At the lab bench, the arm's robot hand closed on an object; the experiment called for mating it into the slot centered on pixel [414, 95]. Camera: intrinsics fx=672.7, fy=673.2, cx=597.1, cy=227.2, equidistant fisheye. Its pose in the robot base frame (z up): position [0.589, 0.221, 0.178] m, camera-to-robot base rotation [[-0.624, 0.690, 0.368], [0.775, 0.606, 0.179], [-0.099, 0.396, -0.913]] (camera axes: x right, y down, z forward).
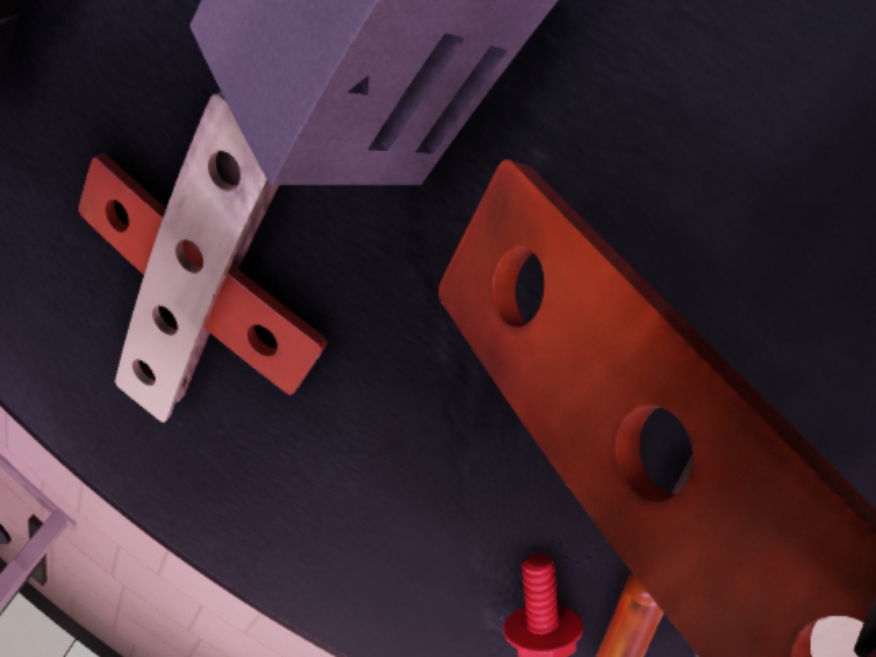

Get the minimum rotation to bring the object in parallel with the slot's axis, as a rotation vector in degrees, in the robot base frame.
[-19, 6, -10]

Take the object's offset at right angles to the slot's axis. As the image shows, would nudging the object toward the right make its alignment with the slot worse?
No

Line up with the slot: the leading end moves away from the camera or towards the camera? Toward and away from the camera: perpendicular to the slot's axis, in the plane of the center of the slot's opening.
away

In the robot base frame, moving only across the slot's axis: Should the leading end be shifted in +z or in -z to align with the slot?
-z

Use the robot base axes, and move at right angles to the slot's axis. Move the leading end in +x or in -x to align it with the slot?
-x

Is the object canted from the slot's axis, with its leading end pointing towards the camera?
no

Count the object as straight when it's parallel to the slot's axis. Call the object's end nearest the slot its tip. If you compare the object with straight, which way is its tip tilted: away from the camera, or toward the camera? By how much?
Away from the camera, 22.0 degrees

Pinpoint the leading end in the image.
[478, 228]

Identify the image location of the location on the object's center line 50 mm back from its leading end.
[643, 431]

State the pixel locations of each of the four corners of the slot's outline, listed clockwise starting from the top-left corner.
[445, 32], [465, 38], [388, 151], [367, 150]

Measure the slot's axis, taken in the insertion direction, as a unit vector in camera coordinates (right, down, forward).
[-0.62, -0.72, 0.30]

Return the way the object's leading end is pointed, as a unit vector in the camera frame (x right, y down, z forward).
[-0.55, -0.55, 0.63]

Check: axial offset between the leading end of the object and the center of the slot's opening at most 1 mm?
no

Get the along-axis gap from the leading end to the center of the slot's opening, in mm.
34.3 mm

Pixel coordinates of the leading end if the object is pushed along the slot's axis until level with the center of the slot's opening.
[386, 105]

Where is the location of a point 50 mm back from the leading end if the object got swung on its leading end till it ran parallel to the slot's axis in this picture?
[657, 452]
